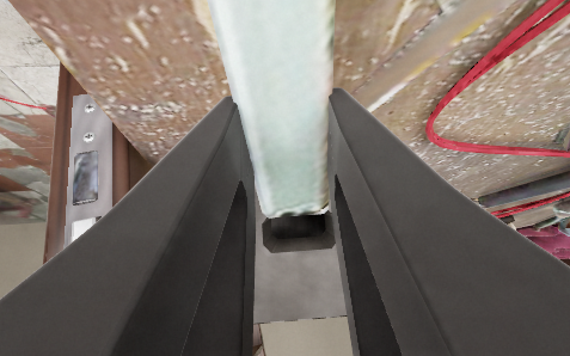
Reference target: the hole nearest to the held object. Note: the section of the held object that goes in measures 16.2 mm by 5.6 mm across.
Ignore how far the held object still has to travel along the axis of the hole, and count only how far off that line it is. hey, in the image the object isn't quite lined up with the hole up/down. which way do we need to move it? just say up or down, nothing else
down

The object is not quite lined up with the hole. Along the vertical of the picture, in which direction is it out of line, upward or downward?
Upward

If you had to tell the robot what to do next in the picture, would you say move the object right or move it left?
I'd say move it right.

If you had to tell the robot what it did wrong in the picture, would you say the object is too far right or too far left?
I'd say it's too far left.

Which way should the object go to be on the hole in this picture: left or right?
right

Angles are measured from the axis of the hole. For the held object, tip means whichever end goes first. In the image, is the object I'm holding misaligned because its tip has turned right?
Yes

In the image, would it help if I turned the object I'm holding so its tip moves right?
No

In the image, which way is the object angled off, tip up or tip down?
Tip down

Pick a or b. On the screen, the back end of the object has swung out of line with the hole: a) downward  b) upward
b
